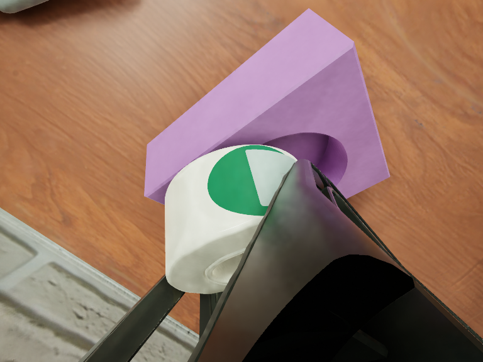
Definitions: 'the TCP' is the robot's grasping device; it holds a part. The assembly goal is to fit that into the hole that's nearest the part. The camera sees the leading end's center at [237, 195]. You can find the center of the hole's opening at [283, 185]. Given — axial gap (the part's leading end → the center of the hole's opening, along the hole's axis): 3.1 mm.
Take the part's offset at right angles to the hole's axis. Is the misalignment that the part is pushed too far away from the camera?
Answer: No
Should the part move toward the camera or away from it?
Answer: away
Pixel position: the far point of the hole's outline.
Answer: [289, 215]
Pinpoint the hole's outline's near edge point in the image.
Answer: [274, 138]
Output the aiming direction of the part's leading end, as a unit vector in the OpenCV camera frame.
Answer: [-0.21, -0.76, 0.62]
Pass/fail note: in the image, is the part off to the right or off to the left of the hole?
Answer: Off to the left
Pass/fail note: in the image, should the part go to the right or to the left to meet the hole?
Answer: To the right
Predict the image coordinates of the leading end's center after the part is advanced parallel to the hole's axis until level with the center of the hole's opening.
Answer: [235, 189]
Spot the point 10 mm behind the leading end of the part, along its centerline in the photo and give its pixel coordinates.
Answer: [242, 217]
